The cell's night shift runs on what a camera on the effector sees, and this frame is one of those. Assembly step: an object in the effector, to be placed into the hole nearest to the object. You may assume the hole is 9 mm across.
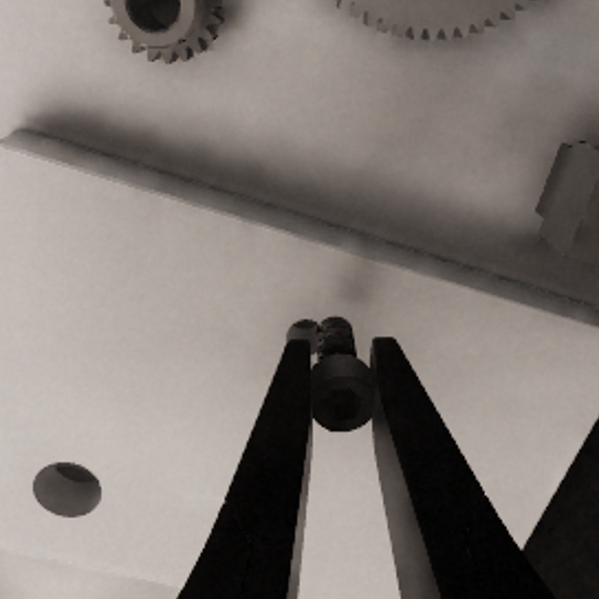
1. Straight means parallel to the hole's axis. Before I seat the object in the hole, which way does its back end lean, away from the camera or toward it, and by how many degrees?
Away from the camera, by 2 degrees.
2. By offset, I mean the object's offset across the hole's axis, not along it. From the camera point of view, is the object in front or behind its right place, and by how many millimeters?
In front, 5 mm
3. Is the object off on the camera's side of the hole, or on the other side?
the camera's side
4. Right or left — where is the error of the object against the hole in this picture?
Right
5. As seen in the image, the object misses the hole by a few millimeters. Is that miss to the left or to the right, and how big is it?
To the right, 6 mm
